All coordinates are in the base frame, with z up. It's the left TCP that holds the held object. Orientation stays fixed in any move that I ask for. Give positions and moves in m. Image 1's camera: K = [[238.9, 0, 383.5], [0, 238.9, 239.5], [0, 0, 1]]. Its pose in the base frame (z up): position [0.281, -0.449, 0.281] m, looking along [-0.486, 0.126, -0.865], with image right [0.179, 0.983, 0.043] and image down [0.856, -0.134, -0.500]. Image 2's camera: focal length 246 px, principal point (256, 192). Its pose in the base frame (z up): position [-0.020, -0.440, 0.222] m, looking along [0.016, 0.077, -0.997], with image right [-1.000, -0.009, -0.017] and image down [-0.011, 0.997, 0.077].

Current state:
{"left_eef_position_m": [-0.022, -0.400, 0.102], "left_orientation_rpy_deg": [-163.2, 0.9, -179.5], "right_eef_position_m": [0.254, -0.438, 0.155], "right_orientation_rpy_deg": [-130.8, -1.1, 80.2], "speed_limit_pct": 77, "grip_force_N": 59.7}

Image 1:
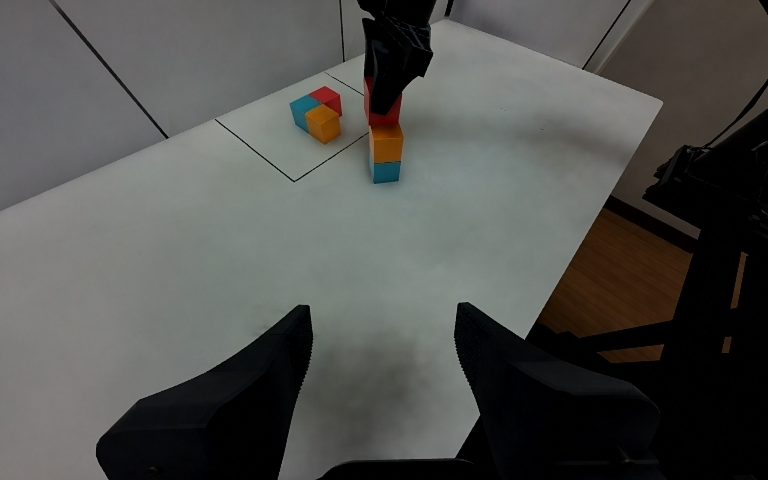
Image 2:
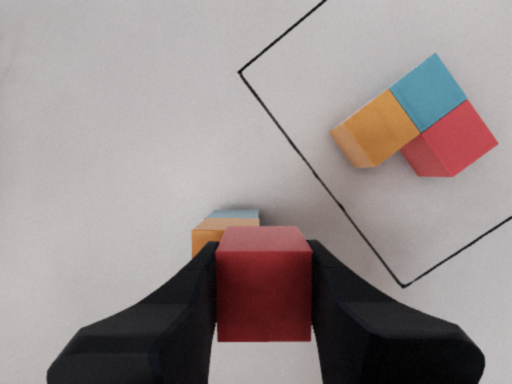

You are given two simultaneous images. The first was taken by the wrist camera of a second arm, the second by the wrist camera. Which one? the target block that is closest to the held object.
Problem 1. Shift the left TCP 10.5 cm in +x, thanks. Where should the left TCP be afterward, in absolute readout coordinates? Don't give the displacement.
[0.083, -0.400, 0.102]
